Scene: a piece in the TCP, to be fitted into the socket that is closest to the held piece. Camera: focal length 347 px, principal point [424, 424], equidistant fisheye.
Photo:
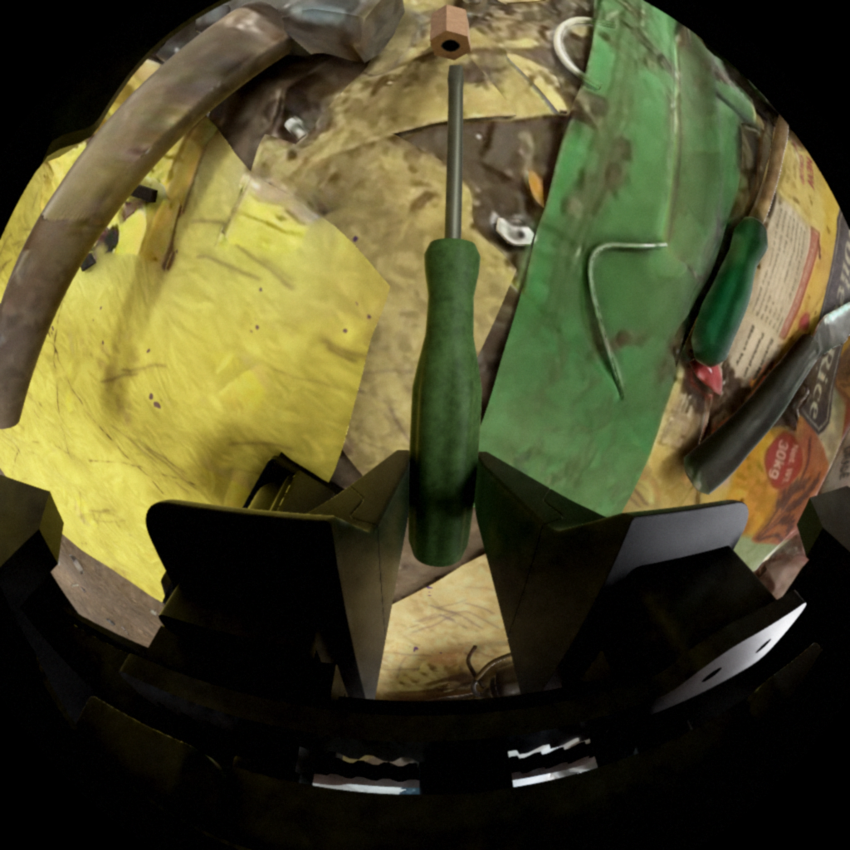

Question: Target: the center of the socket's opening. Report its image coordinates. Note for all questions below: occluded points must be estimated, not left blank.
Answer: [450, 45]

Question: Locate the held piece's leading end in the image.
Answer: [455, 65]

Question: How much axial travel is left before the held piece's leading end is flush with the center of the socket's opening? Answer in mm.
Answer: 22 mm

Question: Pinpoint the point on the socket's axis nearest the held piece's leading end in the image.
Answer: [450, 73]

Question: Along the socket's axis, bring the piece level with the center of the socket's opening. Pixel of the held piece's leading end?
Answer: [455, 38]

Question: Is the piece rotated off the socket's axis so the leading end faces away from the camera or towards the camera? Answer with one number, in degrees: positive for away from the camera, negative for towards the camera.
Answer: -11

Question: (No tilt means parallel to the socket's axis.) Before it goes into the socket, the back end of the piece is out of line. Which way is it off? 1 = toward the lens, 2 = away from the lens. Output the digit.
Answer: 2

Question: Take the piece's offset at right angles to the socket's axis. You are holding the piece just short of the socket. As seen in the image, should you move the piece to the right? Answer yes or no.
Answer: No

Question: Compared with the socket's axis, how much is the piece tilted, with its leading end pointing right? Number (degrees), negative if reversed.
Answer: 1

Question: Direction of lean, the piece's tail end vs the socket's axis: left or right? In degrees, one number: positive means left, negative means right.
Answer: 1

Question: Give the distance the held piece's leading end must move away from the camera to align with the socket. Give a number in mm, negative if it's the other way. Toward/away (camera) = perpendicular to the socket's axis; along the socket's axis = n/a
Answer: 4

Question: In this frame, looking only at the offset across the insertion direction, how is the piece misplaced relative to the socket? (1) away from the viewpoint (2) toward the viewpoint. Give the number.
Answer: 2
